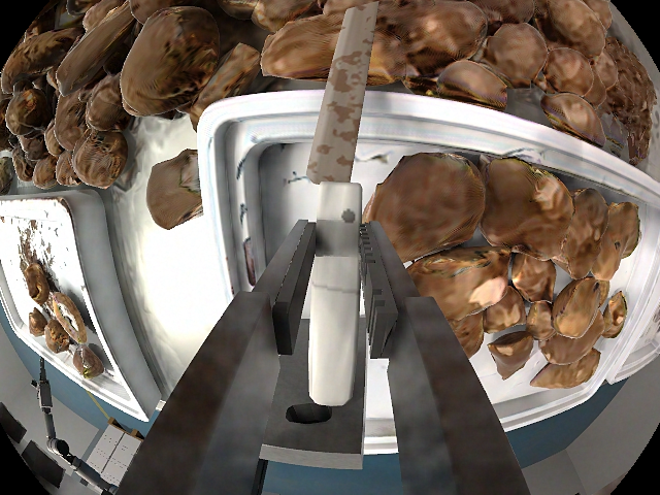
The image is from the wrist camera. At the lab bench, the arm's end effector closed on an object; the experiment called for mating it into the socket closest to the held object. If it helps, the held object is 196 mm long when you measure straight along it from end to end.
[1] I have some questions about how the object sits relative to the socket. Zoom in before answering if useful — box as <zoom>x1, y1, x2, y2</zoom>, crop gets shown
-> <zoom>220, 250, 430, 460</zoom>
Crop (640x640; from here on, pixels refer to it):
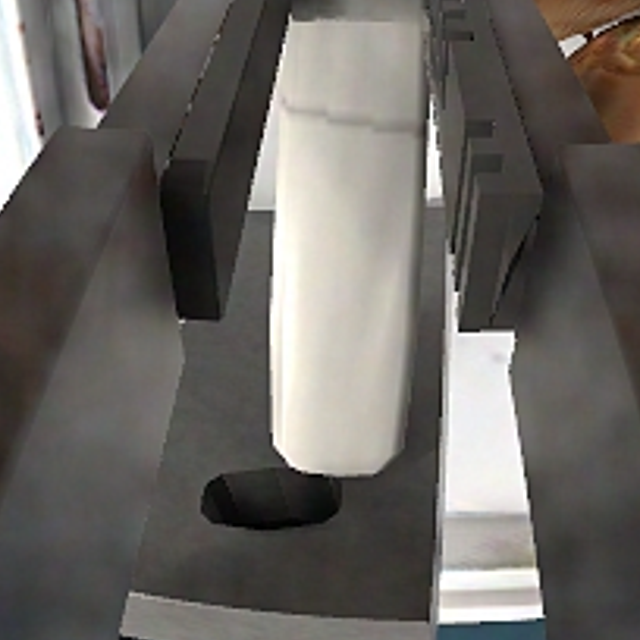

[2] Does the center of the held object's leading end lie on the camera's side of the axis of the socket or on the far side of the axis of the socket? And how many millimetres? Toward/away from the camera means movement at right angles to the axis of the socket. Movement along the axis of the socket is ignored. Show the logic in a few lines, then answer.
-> Leading end at [336, 468], socket at [270, 498]
Gap along the axis ≈ 8.6 mm
Pushed straight in, it lands at [343, 496]
Its miss has a component of 15.8 px towards the camera
Scale that way ≈ 4.88 px/mm
Offset = 15.8 / 4.88 = 3.2 mm
Answer: Camera's side, 3.2 mm

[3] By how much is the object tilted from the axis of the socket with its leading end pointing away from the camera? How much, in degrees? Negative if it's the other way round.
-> -12

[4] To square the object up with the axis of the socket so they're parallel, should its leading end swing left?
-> No

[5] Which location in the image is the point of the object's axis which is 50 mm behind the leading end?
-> [354, 169]

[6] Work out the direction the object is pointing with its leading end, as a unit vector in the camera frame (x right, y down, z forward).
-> [-0.05, 0.99, 0.10]

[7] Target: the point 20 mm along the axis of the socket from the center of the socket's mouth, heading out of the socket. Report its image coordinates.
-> [246, 427]
